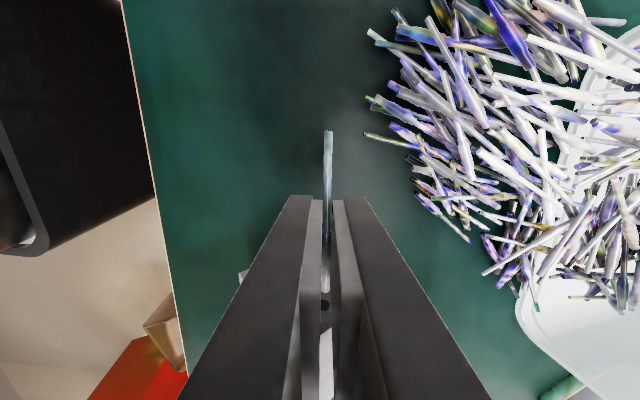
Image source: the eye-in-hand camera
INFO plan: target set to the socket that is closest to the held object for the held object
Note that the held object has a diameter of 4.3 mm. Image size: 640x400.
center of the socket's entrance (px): (323, 305)
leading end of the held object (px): (325, 290)
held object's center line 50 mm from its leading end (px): (328, 135)
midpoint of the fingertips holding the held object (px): (326, 238)
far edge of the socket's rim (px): (323, 299)
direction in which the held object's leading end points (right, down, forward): [-0.01, 0.95, 0.31]
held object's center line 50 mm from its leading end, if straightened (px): (332, 136)
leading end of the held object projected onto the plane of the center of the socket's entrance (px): (323, 324)
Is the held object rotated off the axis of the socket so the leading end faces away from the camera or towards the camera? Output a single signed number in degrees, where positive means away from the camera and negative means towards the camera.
-4
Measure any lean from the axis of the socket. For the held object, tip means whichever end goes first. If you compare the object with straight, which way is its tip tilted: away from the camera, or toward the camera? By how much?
Toward the camera, 4 degrees
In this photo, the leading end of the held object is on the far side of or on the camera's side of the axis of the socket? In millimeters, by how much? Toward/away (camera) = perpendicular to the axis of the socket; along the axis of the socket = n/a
camera's side, 8.5 mm
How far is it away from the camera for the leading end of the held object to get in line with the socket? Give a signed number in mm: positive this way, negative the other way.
+8.5
